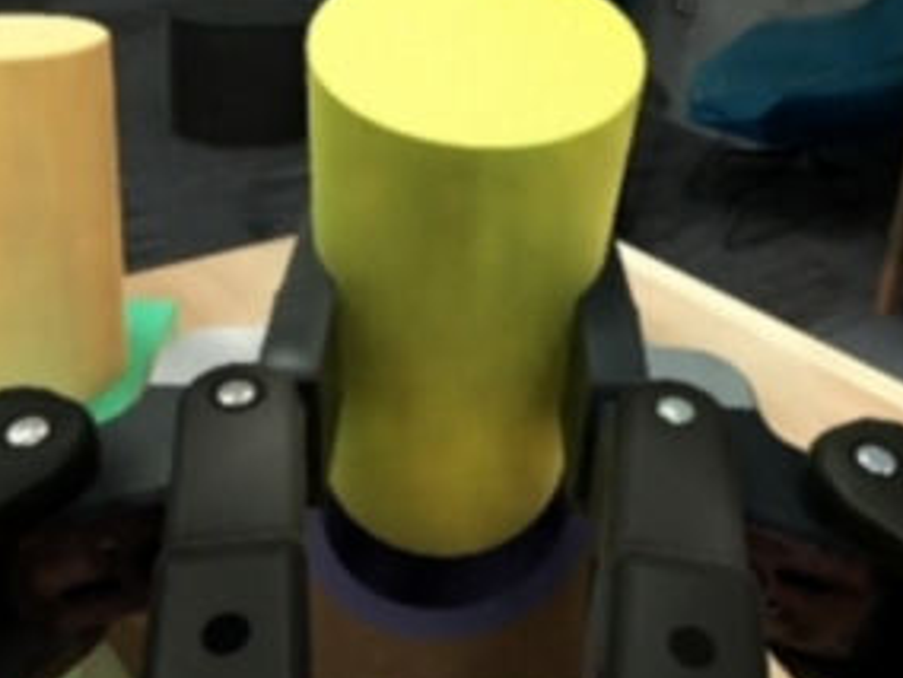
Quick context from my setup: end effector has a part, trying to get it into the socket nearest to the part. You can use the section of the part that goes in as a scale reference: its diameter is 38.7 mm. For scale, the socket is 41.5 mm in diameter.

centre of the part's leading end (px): [445, 442]
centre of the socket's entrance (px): [445, 480]
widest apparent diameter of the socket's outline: 258 px
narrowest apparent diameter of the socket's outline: 231 px
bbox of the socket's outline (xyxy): [319, 374, 574, 609]
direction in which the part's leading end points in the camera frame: [-0.07, 0.78, 0.62]

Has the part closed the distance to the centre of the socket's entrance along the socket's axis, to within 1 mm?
no
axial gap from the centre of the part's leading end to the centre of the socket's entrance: 7 mm
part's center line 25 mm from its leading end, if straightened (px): [429, 338]
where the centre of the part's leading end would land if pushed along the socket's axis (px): [448, 466]

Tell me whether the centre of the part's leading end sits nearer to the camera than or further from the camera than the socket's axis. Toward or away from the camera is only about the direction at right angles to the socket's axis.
further

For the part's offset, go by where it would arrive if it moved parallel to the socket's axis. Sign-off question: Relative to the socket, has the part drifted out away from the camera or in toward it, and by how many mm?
Out away from the camera, 2 mm

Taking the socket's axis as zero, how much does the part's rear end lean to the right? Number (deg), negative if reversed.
8

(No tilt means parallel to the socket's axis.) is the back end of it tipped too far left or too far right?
right
